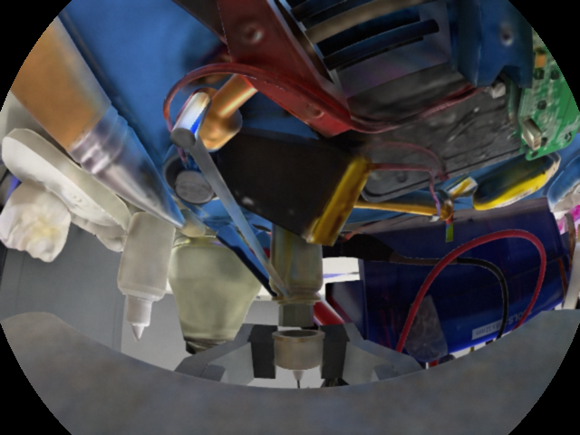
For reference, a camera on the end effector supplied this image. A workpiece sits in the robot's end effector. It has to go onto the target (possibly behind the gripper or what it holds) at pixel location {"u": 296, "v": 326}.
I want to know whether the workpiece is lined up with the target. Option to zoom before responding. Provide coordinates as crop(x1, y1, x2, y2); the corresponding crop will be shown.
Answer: crop(230, 290, 340, 400)
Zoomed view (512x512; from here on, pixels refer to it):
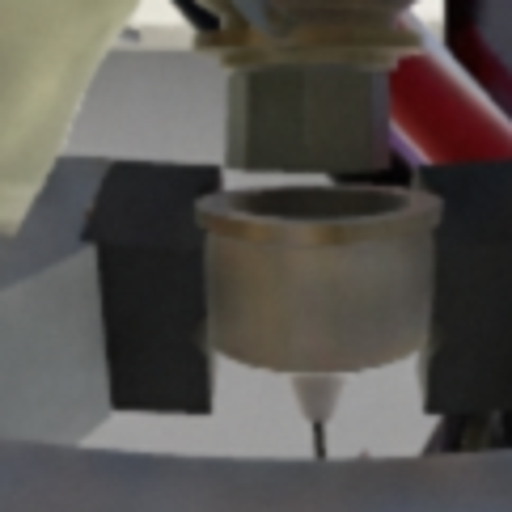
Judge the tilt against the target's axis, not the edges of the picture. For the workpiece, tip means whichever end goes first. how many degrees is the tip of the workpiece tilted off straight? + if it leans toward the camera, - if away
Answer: +5°
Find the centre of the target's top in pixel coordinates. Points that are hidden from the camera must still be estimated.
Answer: (308, 169)
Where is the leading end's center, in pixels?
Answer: (318, 202)
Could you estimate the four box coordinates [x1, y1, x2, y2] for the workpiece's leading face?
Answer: [195, 184, 440, 224]
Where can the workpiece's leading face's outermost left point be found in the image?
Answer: (195, 200)
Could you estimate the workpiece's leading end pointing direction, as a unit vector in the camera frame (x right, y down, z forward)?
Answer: [0.00, -0.93, 0.37]
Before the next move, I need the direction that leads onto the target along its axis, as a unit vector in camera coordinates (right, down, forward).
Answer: [0.01, -0.89, 0.45]
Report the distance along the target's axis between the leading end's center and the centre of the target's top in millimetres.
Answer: 3 mm
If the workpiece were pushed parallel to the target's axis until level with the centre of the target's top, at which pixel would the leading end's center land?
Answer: (318, 171)
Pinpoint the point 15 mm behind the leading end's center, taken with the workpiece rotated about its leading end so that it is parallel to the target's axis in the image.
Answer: (317, 376)
